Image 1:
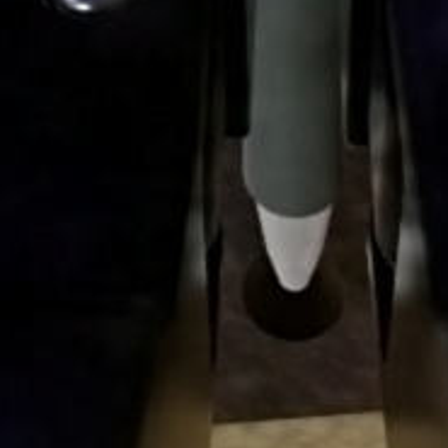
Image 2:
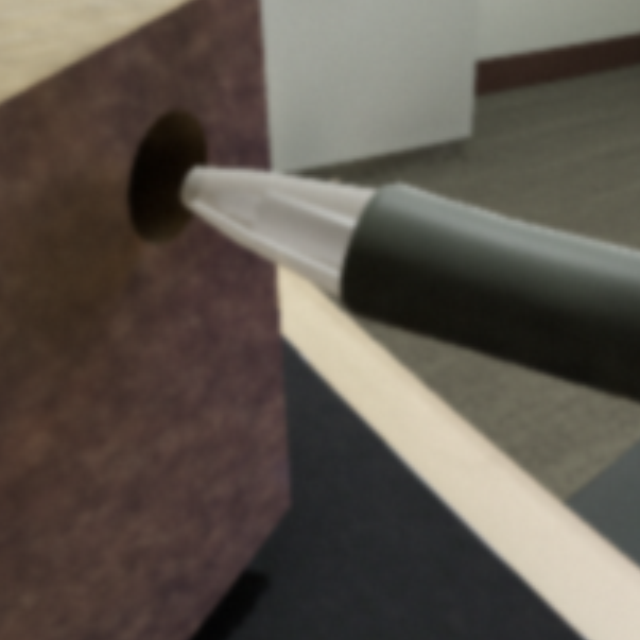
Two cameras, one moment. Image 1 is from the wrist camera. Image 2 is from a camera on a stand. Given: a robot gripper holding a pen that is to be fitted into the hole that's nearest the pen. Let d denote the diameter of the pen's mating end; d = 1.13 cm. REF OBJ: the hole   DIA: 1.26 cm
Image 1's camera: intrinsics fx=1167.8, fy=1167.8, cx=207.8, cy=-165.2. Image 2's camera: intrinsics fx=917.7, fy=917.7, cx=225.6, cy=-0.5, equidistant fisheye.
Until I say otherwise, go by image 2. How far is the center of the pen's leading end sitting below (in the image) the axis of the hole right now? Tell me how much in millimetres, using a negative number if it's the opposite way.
0.3
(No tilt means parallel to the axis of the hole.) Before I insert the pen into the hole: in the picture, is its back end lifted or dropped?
Dropped
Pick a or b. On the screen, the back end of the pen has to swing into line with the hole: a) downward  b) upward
b
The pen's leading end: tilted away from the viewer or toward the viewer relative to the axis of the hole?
Toward
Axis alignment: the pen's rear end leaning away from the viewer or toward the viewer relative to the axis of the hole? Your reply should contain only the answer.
Away
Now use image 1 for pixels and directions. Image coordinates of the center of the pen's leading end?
(294, 278)
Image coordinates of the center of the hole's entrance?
(293, 291)
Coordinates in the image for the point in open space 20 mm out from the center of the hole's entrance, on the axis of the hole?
(294, 195)
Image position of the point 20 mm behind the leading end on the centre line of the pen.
(294, 163)
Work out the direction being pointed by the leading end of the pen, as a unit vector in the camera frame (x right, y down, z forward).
[0.04, 0.84, 0.54]
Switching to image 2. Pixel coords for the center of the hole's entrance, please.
(170, 177)
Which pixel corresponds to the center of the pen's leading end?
(192, 186)
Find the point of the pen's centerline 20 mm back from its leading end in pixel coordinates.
(400, 257)
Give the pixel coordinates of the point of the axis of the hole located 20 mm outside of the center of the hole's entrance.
(376, 223)
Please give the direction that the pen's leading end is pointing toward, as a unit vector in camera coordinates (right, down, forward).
[-0.85, -0.20, 0.48]
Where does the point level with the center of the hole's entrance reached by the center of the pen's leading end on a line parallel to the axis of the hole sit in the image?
(169, 181)
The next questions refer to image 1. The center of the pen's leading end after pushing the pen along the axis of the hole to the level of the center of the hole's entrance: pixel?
(294, 288)
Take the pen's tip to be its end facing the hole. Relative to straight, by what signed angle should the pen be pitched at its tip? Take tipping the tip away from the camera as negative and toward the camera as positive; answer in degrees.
-7°
